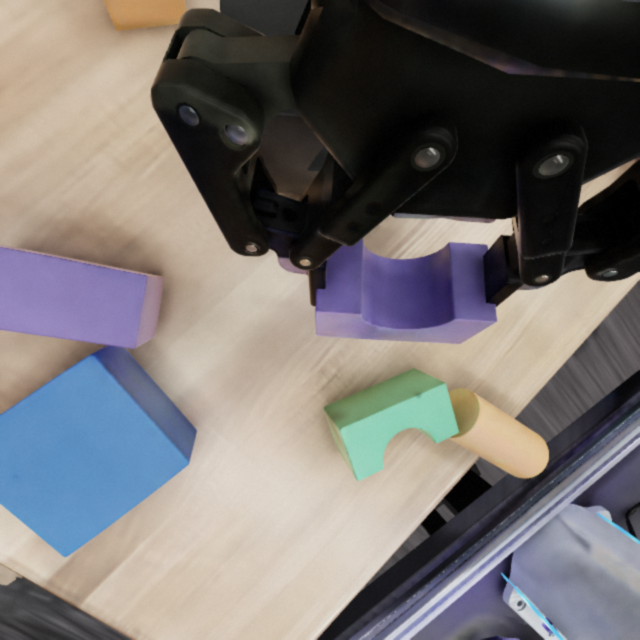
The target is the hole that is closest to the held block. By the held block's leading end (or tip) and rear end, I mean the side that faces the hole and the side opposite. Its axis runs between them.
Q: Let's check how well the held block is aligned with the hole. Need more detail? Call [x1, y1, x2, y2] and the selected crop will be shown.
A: [250, 110, 540, 400]
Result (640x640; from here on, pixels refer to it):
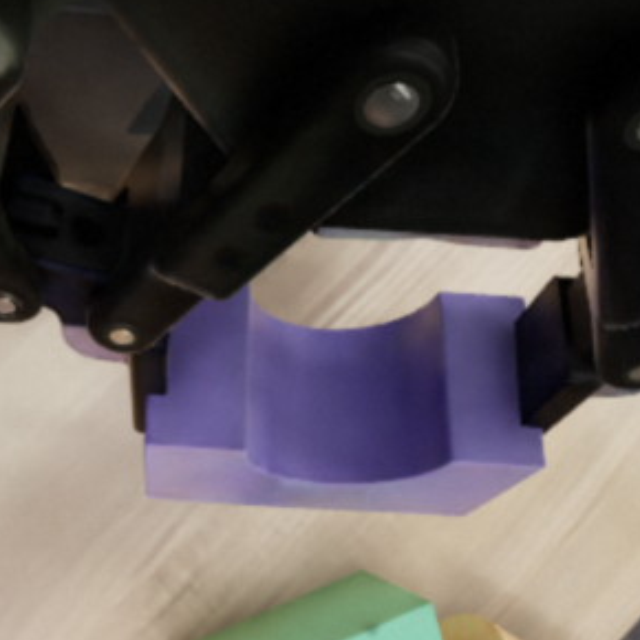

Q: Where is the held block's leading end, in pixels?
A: [318, 330]

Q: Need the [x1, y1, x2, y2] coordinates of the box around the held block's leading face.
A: [152, 273, 528, 376]

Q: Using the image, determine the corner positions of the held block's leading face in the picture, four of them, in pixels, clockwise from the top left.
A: [152, 273], [528, 293], [452, 376], [153, 360]

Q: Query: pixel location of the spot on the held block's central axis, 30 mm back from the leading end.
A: [319, 454]

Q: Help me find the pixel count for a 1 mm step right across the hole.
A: 4.8

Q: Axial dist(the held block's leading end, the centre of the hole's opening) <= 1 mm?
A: no

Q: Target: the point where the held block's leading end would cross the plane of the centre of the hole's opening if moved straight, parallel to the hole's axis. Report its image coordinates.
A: [317, 117]

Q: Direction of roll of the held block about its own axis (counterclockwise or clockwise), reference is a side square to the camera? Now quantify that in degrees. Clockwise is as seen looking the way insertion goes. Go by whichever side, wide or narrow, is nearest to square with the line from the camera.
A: clockwise, 12°

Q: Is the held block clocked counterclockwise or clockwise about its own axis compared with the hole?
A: counterclockwise

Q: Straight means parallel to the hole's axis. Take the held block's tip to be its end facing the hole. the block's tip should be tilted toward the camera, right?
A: yes
